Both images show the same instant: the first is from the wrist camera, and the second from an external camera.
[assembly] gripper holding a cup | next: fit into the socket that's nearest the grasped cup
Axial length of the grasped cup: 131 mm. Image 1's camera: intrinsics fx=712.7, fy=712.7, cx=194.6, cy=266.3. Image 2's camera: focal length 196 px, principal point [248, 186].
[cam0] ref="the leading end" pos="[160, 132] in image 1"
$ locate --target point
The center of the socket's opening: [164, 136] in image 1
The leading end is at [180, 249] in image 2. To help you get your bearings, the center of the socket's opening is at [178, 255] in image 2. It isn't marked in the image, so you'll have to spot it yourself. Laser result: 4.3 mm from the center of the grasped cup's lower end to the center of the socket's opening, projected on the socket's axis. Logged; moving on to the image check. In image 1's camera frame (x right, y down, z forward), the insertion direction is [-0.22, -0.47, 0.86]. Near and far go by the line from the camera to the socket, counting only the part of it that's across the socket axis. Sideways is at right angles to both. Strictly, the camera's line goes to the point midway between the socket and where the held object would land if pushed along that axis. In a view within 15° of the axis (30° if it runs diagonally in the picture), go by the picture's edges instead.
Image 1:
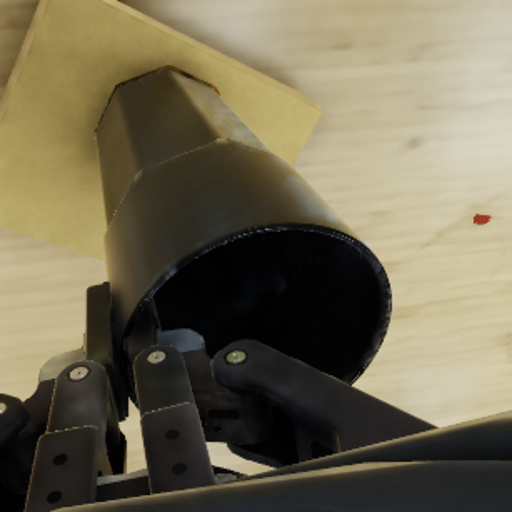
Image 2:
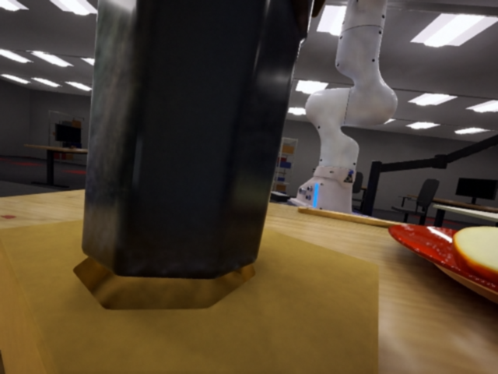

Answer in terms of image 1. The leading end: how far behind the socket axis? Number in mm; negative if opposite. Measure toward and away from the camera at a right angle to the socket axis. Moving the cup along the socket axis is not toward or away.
-4.0
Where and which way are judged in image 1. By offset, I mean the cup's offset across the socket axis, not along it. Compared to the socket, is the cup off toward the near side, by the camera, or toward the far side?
Toward the near side, 4.0 mm.
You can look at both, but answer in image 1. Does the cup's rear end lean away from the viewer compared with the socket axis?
yes
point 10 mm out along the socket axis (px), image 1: [168, 143]
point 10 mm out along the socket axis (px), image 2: [180, 229]
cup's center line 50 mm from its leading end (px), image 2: [200, 111]
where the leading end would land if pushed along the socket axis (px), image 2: [179, 260]
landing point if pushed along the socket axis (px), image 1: [159, 129]
